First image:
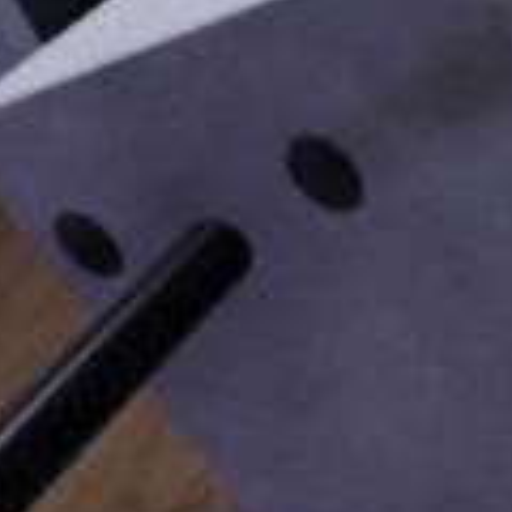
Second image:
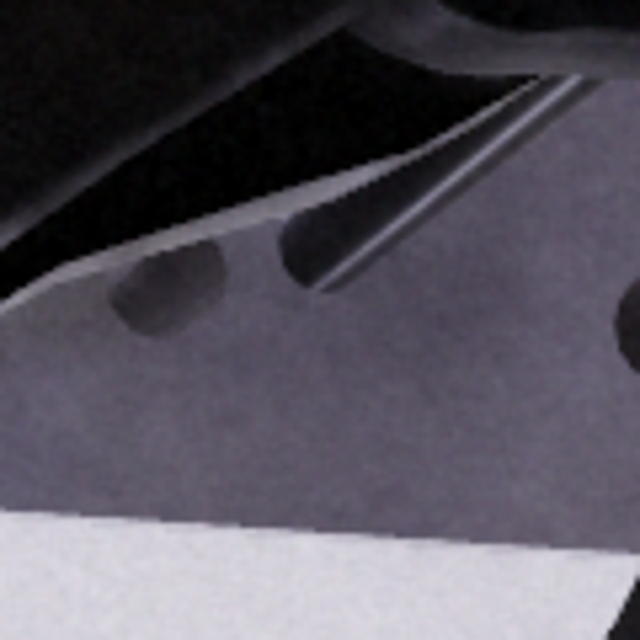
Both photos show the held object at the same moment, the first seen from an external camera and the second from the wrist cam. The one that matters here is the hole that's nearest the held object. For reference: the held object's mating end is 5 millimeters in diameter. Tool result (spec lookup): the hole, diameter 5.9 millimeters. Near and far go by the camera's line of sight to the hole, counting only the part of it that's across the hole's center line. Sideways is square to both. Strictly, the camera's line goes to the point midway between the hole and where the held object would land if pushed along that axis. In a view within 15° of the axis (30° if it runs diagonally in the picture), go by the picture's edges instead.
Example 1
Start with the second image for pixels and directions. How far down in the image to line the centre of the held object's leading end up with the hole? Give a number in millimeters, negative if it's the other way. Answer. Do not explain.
0.9

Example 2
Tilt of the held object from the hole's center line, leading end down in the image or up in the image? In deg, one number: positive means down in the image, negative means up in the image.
4

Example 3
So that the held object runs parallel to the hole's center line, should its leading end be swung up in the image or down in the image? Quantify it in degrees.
4° up

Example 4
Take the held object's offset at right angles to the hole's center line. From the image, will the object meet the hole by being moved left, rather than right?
Yes

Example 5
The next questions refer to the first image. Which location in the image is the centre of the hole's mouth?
(323, 174)

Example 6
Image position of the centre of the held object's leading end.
(229, 238)

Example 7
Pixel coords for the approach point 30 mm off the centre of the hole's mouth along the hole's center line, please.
(7, 476)

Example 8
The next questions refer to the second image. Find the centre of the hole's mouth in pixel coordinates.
(167, 278)

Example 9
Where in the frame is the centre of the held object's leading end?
(316, 252)

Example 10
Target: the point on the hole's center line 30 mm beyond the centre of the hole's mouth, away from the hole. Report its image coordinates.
(364, 94)

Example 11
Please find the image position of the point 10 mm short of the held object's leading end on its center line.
(398, 184)

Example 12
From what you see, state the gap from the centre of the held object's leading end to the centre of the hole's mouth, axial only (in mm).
4.6

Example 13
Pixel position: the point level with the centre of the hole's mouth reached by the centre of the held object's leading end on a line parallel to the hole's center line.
(287, 277)

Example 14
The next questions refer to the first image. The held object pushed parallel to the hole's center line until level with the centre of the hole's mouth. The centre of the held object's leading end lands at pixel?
(271, 199)
